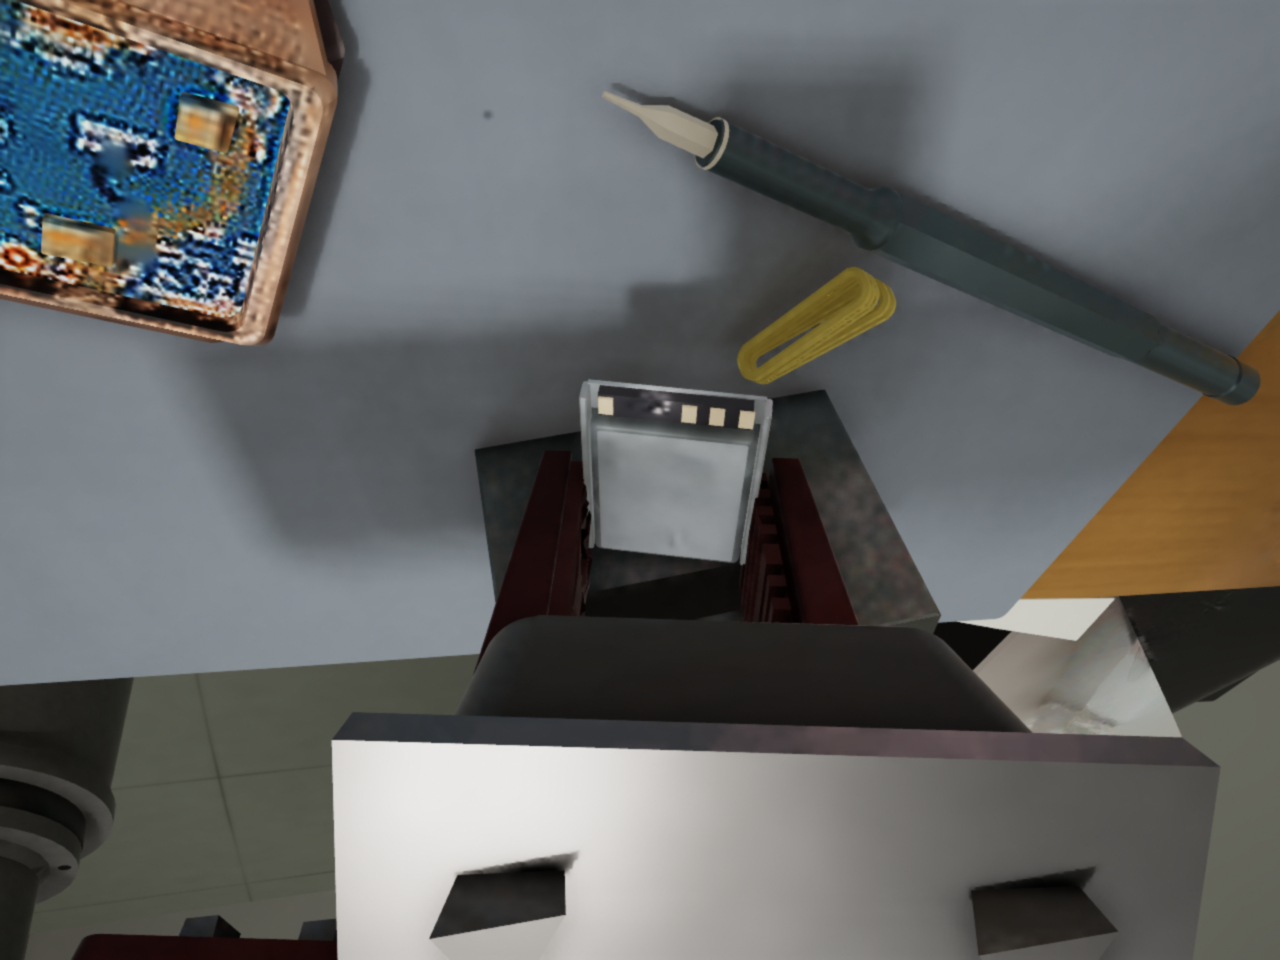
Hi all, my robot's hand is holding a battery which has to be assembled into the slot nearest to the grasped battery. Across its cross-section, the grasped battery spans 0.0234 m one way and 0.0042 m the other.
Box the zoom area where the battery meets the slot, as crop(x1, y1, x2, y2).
crop(470, 300, 880, 710)
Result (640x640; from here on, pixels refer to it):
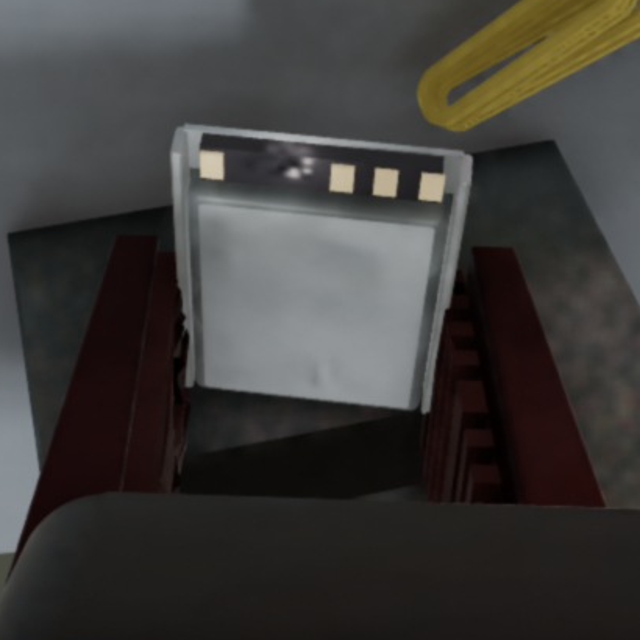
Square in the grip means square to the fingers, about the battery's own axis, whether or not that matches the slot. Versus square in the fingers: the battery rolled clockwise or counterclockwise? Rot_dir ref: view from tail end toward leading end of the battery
clockwise
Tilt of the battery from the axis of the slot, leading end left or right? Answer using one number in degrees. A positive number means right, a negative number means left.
-2
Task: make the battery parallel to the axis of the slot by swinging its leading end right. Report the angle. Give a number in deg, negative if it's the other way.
2
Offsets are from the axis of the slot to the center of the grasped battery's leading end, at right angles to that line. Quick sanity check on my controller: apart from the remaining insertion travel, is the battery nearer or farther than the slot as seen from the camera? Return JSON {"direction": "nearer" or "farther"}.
{"direction": "farther"}
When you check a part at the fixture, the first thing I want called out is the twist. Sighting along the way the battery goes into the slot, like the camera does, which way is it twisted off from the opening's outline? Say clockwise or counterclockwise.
clockwise
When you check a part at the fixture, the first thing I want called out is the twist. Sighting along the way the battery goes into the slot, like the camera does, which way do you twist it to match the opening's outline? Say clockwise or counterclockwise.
counterclockwise
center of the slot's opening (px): (306, 469)
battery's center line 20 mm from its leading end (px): (315, 248)
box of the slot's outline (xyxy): [159, 408, 456, 533]
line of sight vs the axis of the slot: 33°
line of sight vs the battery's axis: 36°
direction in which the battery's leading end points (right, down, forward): [-0.01, 0.65, 0.76]
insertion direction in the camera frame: [0.02, 0.65, 0.76]
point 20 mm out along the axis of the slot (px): (307, 340)
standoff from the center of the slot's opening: 7.5 mm
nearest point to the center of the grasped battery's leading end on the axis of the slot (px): (307, 424)
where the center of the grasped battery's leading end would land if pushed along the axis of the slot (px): (307, 436)
